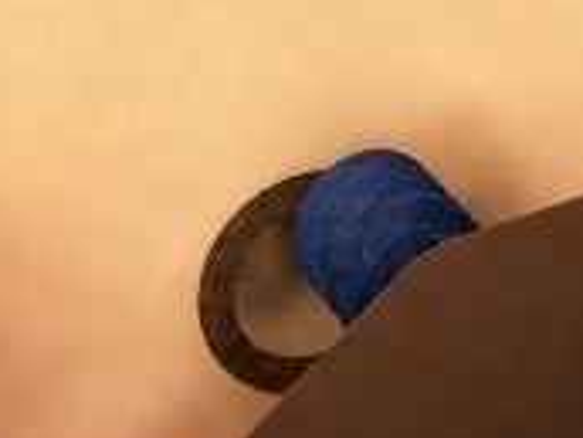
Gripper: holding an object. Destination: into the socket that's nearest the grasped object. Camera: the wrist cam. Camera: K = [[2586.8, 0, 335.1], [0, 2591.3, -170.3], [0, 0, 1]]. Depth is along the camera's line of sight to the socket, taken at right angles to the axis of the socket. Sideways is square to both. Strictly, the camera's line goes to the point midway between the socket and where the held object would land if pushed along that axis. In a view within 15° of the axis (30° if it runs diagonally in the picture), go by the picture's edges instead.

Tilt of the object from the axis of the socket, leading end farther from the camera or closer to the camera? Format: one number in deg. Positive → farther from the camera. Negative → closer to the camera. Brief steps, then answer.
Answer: If it were straight, the object would be seen about 33° from end-on
It's seen about 33° from end-on
Its tail end leans 33 - 33 = 0°
So: 0

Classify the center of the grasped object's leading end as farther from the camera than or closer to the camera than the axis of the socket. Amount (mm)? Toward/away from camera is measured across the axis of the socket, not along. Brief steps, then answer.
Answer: Leading end at [364, 220], socket at [314, 284]
Gap along the axis ≈ 1.1 mm
Pushed straight in, it lands at [356, 211]
Its miss has a component of 26.5 px closer to the camera
Scale that way ≈ 16.43 px/mm
Offset = 26.5 / 16.43 = 1.6 mm
So: 1.6 mm closer

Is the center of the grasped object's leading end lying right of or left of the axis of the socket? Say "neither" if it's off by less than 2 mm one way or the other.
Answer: Right
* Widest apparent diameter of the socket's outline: 172 px
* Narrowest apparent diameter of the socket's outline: 144 px
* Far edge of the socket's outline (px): [362, 338]
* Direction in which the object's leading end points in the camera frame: [-0.35, -0.29, 0.89]
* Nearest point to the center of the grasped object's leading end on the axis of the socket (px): [322, 293]
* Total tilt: 2°
